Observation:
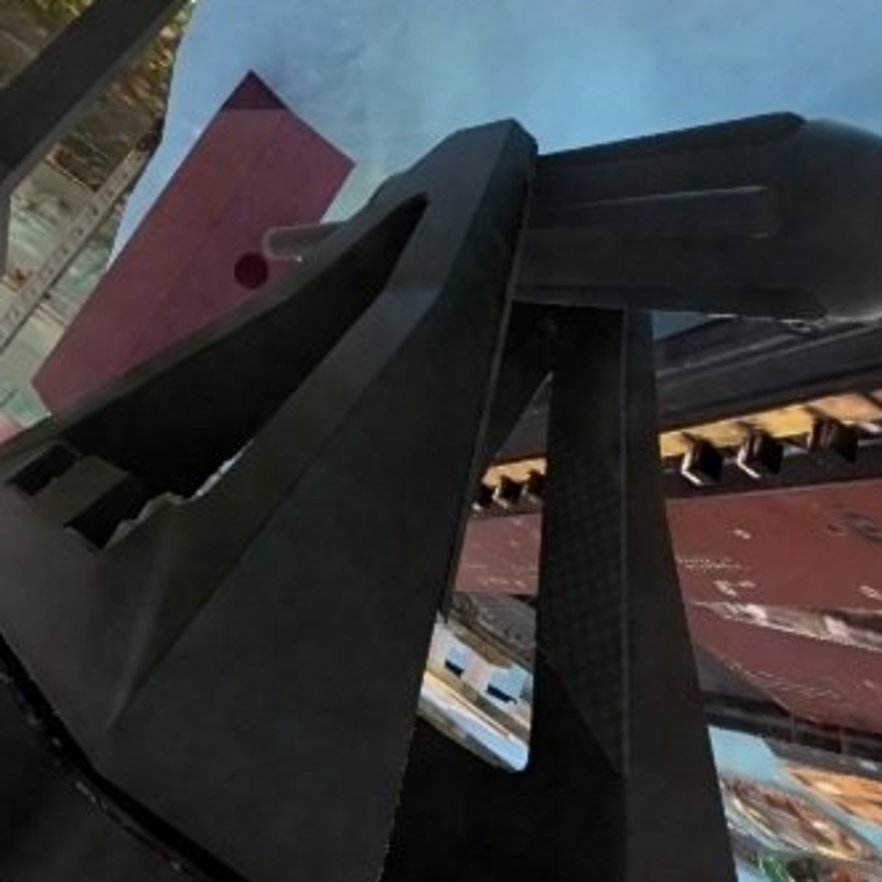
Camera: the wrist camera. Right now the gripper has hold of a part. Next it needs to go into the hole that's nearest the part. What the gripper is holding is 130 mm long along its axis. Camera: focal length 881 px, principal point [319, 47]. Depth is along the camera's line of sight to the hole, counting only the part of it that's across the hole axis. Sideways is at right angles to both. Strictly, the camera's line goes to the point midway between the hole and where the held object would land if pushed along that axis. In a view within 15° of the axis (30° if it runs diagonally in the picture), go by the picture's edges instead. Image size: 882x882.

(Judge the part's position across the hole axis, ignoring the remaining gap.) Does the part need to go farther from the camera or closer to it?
Farther from the camera, by 6.6 mm.

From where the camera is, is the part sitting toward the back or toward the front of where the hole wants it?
front

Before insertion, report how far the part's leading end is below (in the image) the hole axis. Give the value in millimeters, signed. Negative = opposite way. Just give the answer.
-7.0

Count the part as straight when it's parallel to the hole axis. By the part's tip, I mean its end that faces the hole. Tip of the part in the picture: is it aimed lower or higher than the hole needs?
lower

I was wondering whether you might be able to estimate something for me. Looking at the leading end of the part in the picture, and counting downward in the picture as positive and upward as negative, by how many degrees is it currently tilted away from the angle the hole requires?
+8.4°
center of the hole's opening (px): [251, 271]
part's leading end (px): [272, 243]
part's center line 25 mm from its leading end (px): [330, 240]
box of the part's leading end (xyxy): [259, 228, 286, 259]
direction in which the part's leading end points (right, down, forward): [-0.47, 0.21, 0.85]
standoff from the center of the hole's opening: 19.8 mm
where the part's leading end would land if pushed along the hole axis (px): [237, 232]
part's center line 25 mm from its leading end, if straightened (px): [328, 261]
